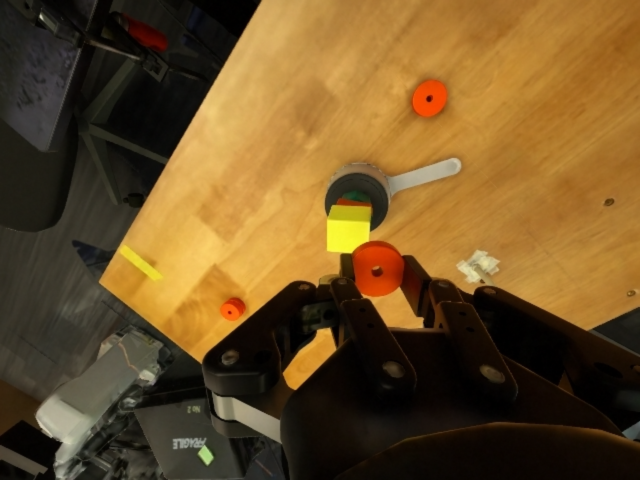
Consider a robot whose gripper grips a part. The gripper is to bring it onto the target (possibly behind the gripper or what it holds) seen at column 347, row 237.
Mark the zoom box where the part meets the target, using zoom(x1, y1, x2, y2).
zoom(280, 160, 440, 320)
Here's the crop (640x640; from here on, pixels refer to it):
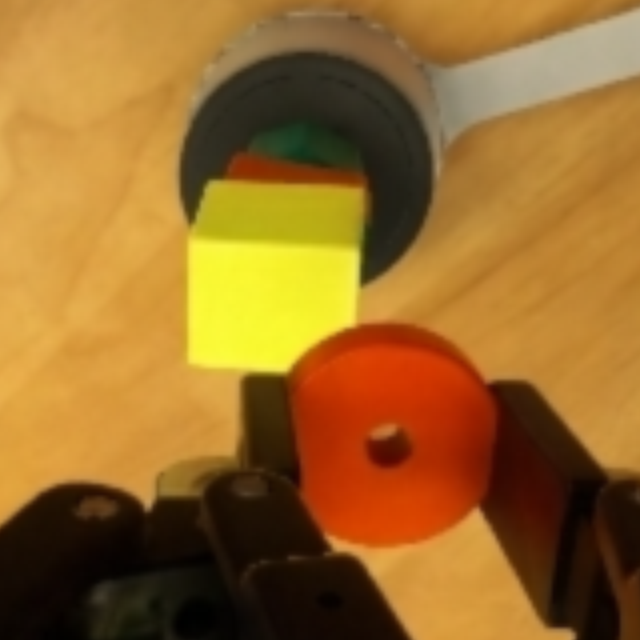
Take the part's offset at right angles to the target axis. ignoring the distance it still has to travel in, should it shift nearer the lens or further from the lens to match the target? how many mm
nearer the lens, 4 mm
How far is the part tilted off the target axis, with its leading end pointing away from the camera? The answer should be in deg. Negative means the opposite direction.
2
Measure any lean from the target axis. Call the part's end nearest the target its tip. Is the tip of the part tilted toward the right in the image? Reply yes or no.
no
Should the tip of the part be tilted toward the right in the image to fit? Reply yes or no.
yes
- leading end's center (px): [378, 421]
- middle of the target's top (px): [270, 309]
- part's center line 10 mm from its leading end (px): [388, 449]
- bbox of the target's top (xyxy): [185, 238, 361, 379]
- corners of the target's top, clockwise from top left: [187, 238], [361, 248], [351, 379], [185, 366]
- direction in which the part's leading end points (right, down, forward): [0.04, -0.35, 0.94]
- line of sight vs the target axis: 21 degrees
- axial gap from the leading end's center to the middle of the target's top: 37 mm
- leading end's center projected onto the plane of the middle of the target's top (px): [376, 337]
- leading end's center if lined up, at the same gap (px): [251, 387]
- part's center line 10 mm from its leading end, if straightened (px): [378, 450]
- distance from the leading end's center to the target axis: 22 mm
